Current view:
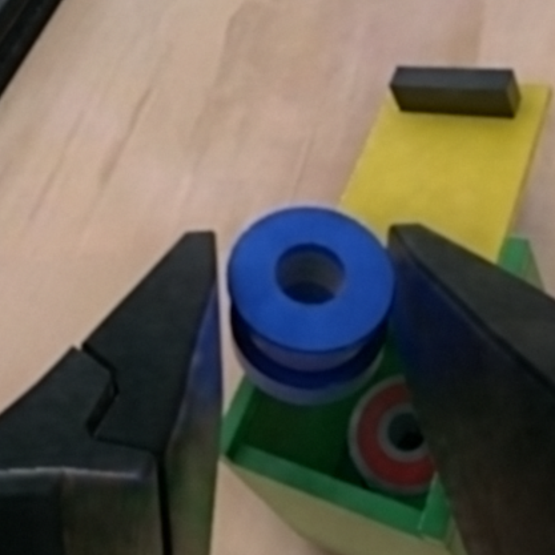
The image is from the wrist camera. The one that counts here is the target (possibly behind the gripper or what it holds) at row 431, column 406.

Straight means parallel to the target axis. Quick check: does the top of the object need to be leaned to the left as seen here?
Yes.

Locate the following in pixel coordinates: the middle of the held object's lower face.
[306, 330]

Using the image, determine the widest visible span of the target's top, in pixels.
125 px

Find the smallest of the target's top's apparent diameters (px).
123 px

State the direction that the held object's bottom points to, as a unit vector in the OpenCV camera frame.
[0.05, 0.69, 0.72]

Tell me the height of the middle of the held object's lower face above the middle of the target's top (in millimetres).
32.2 mm

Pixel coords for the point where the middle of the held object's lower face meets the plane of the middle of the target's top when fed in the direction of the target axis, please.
[380, 434]

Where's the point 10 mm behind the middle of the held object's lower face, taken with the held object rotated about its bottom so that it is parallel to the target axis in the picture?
[277, 290]

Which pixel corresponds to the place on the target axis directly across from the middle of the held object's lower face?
[336, 325]
